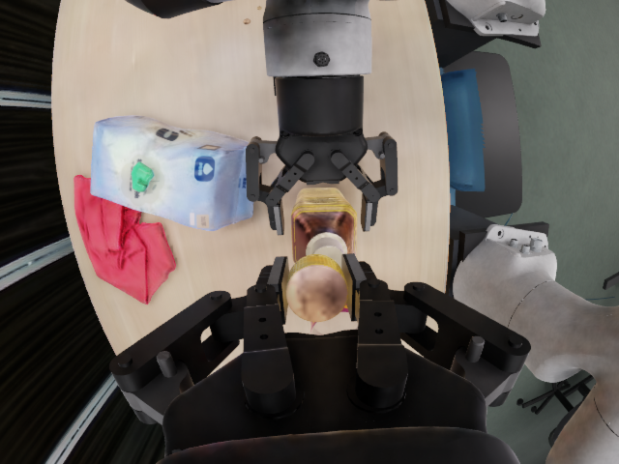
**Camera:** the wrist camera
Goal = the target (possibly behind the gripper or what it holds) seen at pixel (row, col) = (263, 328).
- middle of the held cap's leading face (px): [316, 281]
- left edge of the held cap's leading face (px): [288, 284]
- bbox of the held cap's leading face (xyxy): [288, 254, 344, 307]
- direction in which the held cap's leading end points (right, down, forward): [0.00, -0.12, 0.99]
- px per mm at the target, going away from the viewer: 1.3
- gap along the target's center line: 36 mm
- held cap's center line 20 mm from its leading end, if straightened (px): [316, 298]
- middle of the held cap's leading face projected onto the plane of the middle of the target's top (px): [315, 258]
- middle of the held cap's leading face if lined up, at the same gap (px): [332, 286]
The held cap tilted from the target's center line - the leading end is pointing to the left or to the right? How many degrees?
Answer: left, 1°
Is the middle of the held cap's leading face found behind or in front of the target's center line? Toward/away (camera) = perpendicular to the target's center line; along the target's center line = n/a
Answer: in front
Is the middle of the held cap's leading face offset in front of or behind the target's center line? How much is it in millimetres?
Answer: in front, 4 mm
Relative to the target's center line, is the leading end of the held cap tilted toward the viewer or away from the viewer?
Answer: away
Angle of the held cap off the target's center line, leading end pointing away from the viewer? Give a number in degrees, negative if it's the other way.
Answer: +9
